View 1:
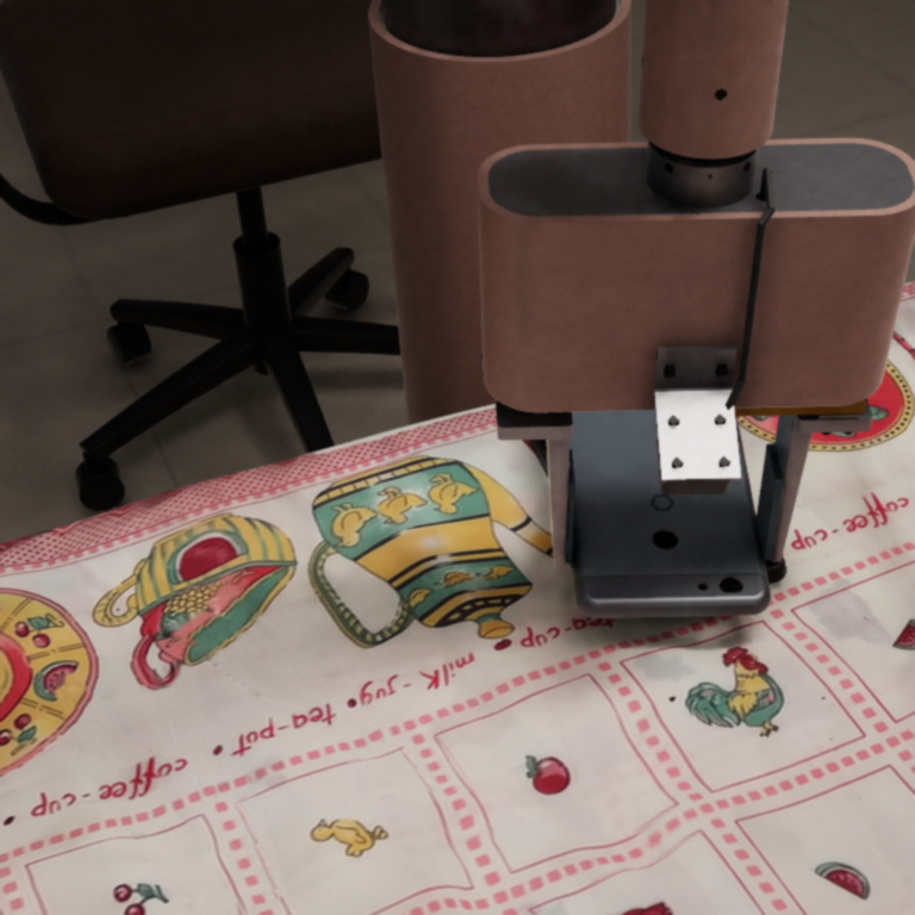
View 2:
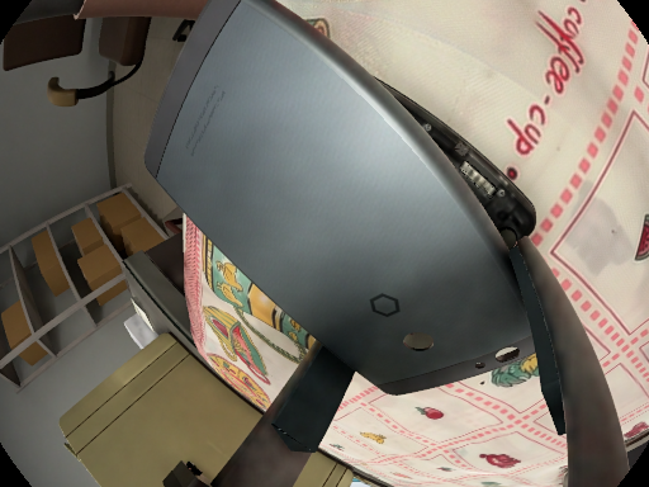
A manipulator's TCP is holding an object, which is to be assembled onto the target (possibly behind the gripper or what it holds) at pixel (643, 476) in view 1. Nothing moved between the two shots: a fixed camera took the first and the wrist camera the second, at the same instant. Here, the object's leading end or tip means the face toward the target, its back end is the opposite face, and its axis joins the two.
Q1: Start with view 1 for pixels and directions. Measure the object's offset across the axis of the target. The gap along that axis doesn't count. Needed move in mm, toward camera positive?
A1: -26 mm
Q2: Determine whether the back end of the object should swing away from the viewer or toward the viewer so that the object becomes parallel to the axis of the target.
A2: away
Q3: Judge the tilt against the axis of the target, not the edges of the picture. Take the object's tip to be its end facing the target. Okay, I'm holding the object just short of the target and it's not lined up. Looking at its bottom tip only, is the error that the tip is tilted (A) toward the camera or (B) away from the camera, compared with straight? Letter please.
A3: B
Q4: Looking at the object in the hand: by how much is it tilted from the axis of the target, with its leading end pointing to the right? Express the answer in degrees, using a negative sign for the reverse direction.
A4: -4
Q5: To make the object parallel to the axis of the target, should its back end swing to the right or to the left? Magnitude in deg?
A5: left, 4°
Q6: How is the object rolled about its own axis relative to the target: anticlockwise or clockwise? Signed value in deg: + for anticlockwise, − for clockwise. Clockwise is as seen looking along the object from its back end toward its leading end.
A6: -14
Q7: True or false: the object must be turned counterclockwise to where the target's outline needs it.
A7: True
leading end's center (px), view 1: [654, 473]
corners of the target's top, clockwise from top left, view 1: [514, 399], [661, 368], [791, 565], [621, 605]
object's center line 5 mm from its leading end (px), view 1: [655, 465]
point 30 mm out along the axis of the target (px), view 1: [643, 421]
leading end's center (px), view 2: [339, 240]
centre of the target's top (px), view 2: [317, 162]
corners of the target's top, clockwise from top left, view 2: [226, 17], [545, 222], [410, 333], [189, 147]
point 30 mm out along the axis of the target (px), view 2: [264, 182]
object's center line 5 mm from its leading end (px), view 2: [333, 249]
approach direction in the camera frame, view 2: [0.48, -0.43, 0.77]
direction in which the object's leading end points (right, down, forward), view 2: [0.34, -0.52, 0.78]
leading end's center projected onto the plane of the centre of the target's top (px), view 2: [366, 214]
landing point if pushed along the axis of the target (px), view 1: [653, 515]
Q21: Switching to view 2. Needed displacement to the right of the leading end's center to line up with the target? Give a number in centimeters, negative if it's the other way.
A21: -2.0
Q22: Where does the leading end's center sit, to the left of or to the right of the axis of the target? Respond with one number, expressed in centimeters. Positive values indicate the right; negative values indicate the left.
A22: 2.0
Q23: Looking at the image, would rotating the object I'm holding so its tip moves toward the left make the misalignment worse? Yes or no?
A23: Yes
